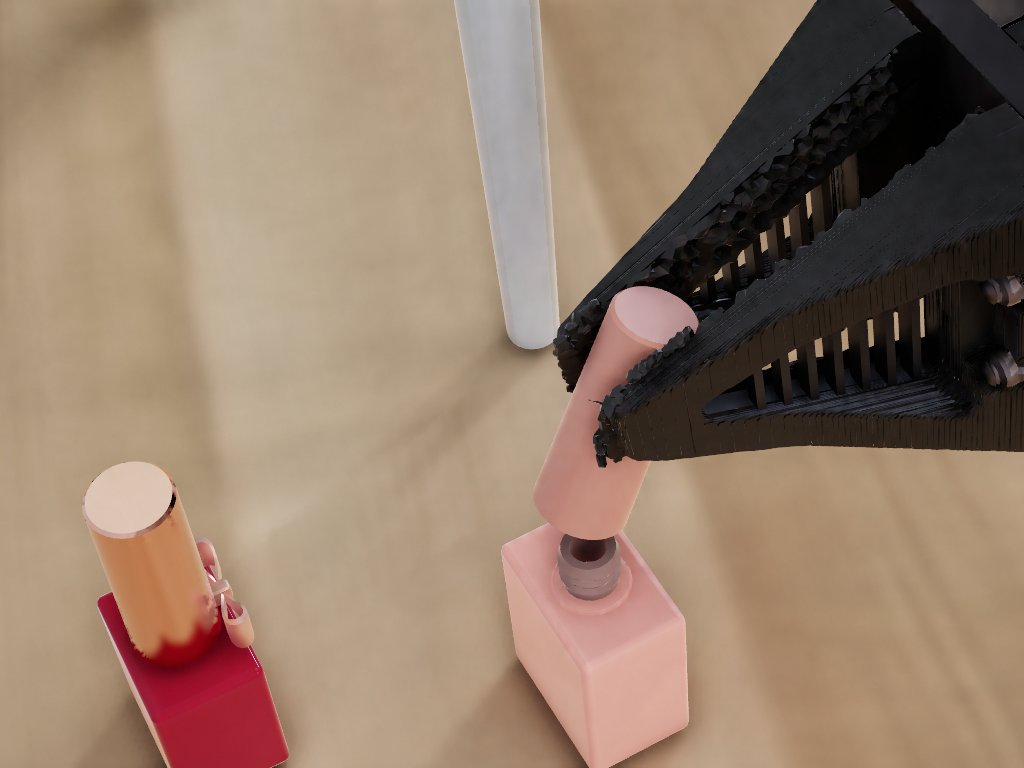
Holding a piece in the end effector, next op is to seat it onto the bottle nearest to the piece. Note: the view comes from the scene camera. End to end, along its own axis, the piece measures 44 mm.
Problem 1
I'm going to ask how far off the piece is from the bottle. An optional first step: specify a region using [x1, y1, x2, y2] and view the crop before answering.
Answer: [450, 400, 650, 600]
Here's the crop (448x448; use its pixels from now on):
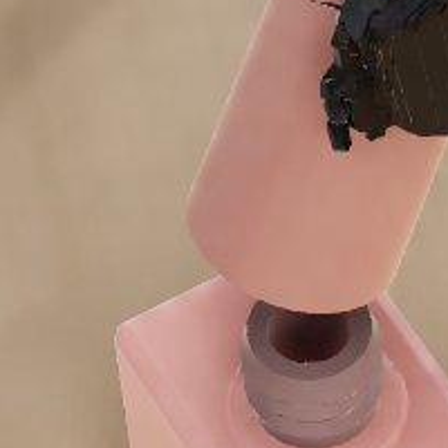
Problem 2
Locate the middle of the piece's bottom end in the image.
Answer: (292, 231)
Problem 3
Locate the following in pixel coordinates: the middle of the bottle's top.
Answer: (309, 327)
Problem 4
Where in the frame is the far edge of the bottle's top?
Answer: (304, 274)
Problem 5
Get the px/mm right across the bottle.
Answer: 12.7
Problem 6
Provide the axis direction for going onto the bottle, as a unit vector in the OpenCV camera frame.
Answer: [0.08, 0.62, 0.78]
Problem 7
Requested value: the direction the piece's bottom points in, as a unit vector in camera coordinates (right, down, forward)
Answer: [-0.26, 0.73, 0.64]
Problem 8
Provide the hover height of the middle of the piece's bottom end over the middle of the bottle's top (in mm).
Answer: 10.4
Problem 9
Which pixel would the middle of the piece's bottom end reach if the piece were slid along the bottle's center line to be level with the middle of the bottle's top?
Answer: (300, 308)
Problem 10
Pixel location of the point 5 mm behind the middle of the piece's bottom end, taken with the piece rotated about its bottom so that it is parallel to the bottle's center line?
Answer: (289, 193)
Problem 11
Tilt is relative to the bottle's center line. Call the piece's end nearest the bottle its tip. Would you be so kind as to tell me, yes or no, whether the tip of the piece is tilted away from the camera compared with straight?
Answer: No
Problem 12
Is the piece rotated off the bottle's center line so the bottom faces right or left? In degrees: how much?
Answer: 20° left
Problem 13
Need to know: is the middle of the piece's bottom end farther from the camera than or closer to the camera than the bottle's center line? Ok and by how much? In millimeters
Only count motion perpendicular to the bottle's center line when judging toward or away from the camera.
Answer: 1.9 mm farther
